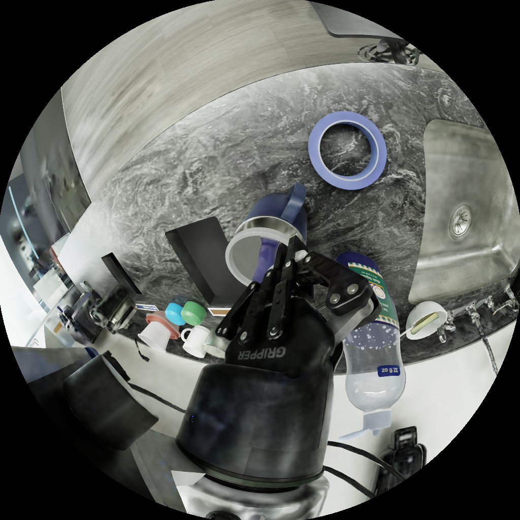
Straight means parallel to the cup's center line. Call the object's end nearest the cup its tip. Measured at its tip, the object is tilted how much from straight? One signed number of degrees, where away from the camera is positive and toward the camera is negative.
-5°
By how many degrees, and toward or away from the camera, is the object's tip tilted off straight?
5 degrees, toward the camera.
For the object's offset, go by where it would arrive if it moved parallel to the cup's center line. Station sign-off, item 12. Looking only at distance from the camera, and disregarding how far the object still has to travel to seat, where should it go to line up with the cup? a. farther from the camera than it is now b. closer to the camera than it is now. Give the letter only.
b
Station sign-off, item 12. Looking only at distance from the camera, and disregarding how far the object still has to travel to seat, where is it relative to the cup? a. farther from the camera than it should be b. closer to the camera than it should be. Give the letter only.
a
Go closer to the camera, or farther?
Closer.
